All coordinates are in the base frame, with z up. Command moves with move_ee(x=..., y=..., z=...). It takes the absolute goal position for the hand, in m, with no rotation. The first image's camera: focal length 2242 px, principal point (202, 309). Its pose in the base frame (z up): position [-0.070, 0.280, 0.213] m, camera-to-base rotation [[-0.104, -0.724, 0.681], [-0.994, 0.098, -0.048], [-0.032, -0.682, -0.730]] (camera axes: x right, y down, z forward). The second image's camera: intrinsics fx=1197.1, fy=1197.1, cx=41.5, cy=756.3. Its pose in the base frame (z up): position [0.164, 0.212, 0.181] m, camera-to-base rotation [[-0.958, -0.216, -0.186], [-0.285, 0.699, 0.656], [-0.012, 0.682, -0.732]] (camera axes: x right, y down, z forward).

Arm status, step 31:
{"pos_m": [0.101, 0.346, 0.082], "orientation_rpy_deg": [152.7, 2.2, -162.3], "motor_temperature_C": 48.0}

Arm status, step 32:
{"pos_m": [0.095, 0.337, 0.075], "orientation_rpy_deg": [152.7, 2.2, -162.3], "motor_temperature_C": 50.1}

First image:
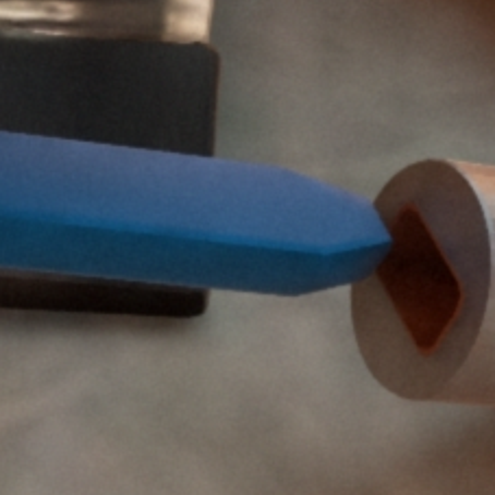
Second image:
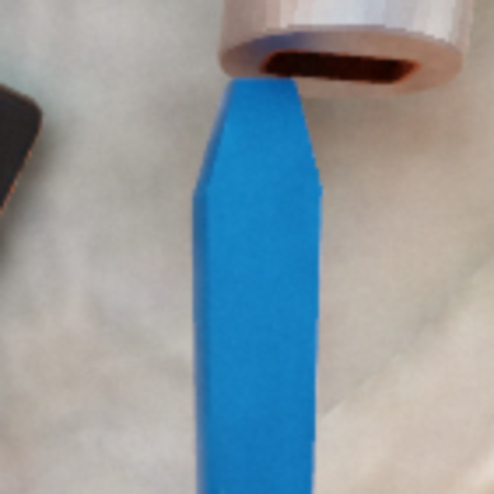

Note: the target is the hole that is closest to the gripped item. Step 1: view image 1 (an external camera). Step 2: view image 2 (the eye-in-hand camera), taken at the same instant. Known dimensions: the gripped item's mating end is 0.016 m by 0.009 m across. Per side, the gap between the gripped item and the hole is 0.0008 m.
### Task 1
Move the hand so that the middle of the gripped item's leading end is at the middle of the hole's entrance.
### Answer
move_ee(x=0.086, y=0.332, z=0.076)

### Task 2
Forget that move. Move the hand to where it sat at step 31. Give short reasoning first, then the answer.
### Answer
Now at [0.095, 0.337, 0.075]
Move by [0.006, 0.009, 0.007]
x: 0.095 + 0.006 = 0.101
y: 0.337 + 0.009 = 0.346
z: 0.075 + 0.007 = 0.082
Answer: move_ee(x=0.101, y=0.346, z=0.082)

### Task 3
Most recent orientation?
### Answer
[152.7, 2.2, -162.3]
